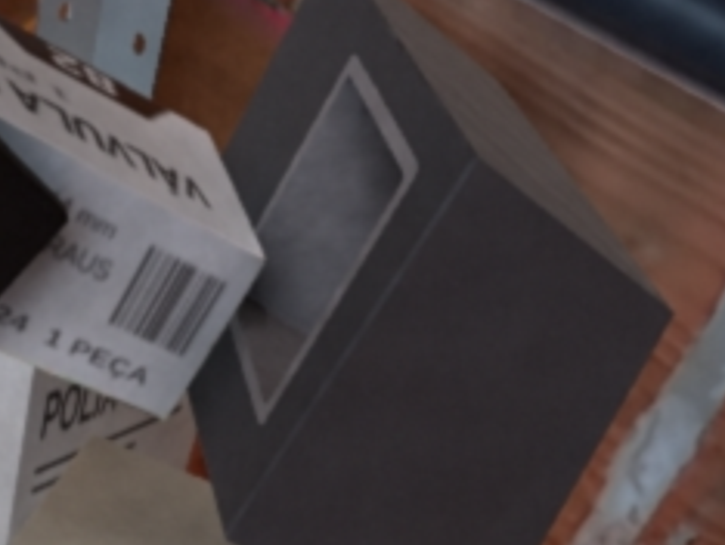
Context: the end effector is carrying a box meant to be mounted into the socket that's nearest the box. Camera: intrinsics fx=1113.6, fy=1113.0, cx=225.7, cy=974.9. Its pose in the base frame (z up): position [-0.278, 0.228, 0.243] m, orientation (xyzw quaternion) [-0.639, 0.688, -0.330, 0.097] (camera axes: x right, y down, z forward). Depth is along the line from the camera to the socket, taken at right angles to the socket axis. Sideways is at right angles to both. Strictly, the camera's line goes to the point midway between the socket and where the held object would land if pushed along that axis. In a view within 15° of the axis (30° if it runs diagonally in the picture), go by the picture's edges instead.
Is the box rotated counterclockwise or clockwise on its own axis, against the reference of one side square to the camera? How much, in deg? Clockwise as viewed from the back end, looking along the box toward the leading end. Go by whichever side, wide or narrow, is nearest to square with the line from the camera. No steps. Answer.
24° clockwise
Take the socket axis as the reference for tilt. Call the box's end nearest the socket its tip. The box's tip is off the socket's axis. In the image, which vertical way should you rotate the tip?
Down
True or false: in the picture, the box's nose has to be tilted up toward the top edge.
False
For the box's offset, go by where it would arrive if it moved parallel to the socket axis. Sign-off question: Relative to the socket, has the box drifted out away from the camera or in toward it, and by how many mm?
Out away from the camera, 24.6 mm
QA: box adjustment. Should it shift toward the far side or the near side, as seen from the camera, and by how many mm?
Near side, 24.6 mm
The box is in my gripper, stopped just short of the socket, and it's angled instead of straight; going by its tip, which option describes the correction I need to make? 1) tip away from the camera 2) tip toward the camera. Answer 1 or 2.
2
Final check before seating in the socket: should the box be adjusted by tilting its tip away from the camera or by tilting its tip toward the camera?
It should be adjusted by tilting its tip 13° toward the camera.
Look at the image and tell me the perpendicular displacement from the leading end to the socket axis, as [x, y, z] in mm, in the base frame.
[-19.8, -5.6, 20.4]
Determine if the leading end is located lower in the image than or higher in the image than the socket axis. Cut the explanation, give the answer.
lower
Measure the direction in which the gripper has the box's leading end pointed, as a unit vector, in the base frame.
[0.23, -0.93, -0.27]
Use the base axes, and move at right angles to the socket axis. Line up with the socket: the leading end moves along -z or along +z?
+z
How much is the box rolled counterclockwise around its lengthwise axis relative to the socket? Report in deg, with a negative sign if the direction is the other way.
-5
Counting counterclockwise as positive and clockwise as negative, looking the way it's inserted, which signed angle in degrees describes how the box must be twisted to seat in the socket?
5°
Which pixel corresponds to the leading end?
[187, 281]
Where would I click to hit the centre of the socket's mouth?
[306, 241]
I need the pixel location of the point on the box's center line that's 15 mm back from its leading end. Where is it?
[121, 247]
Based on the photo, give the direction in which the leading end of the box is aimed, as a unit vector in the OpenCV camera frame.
[0.76, 0.00, 0.64]
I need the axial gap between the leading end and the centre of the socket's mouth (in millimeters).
7.9
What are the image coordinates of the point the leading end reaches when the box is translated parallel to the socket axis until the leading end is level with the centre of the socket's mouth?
[222, 302]
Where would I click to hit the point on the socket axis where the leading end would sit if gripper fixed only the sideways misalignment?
[268, 216]
